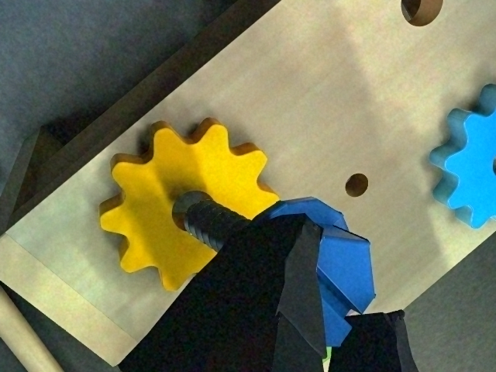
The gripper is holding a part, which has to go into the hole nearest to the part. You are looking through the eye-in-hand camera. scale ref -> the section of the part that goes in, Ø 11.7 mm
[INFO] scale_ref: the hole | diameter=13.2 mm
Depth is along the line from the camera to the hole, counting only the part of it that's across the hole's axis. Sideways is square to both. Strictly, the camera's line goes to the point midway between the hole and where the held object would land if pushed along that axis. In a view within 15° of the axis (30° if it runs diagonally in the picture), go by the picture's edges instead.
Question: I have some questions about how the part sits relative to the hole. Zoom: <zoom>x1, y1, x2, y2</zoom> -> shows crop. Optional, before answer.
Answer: <zoom>150, 150, 260, 260</zoom>
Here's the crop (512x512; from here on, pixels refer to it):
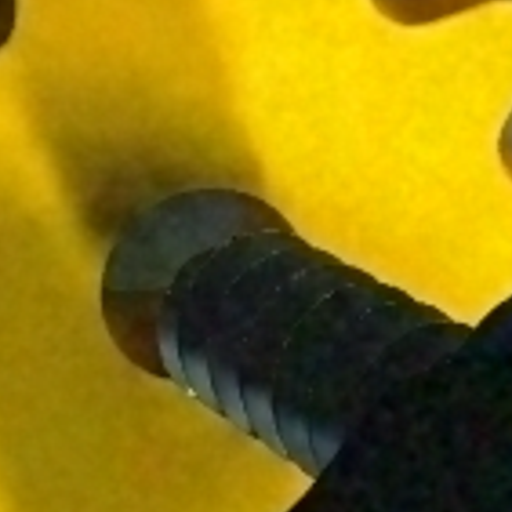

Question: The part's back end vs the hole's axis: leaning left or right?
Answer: right

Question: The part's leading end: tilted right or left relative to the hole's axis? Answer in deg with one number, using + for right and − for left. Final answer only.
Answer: -16

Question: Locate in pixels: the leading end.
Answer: (232, 319)

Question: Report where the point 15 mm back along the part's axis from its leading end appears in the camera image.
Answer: (352, 391)

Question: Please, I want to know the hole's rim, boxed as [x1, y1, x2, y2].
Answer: [101, 190, 307, 382]

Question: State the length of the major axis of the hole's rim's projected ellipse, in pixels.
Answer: 210 px

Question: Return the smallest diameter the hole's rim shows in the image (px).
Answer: 187 px

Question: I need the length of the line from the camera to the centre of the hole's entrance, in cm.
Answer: 15.7 cm

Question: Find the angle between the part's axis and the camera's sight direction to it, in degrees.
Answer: 32 degrees

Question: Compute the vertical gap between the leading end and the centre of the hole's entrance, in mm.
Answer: 5 mm

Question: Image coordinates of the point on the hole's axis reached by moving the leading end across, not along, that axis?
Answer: (222, 319)

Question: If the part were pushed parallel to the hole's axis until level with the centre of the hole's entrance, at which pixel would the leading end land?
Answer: (215, 287)
